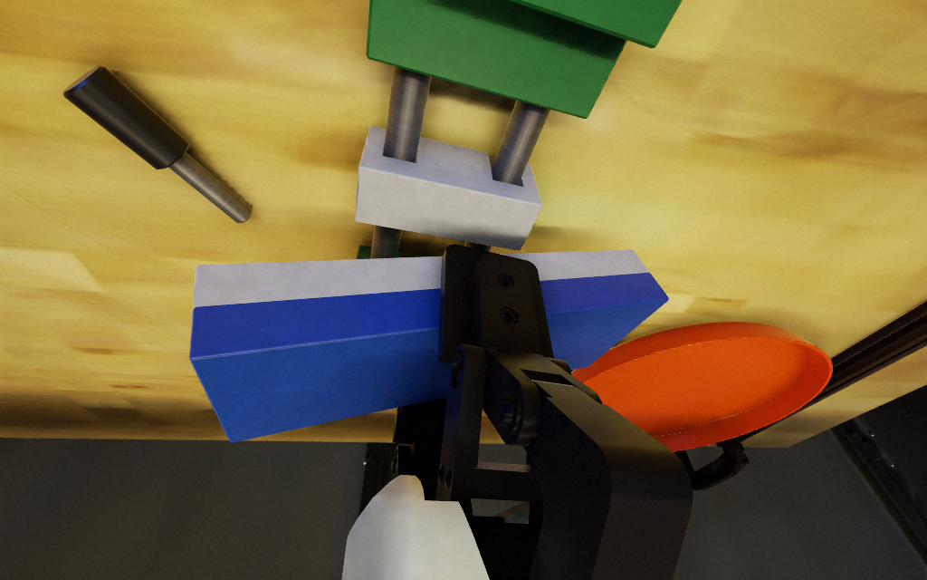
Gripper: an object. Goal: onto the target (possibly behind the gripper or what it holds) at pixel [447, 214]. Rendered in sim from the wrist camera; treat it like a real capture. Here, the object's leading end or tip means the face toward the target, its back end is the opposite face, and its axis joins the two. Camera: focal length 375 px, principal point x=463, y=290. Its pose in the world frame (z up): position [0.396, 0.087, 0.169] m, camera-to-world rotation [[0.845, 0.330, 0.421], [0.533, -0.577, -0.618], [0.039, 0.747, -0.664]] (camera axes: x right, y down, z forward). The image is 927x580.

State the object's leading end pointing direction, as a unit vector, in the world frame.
[-0.31, -0.03, -0.95]
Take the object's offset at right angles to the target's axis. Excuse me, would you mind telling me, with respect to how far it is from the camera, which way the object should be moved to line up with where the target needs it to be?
Nearer the camera
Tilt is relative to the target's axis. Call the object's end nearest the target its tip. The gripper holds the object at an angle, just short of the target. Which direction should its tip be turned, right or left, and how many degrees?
Right, 16 degrees
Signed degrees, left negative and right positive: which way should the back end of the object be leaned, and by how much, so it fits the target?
-16°
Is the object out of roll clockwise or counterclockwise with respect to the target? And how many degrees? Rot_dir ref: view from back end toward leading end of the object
clockwise, 4 deg
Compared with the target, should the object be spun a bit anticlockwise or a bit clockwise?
anticlockwise
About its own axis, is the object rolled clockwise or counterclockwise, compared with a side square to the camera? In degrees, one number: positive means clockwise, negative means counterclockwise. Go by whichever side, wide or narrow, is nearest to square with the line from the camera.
27
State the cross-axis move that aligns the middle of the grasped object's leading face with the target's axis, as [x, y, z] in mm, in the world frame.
[-9.0, 15.6, 0.0]
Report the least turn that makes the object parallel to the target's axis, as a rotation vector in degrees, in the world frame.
[2, -18, 0]
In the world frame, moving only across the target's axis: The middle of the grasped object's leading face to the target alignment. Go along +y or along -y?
+y
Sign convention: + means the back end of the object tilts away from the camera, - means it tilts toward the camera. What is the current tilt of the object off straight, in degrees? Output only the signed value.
+8
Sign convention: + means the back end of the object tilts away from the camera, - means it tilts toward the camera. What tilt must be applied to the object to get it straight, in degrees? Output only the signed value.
-8
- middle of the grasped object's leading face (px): x=448, y=303
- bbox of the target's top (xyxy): [354, 167, 543, 251]
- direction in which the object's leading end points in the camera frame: [-0.32, -0.79, 0.52]
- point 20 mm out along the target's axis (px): x=448, y=244
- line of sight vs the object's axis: 60 deg
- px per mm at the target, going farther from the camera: 1.9
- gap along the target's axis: 35 mm
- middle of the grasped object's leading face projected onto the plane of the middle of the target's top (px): x=447, y=245
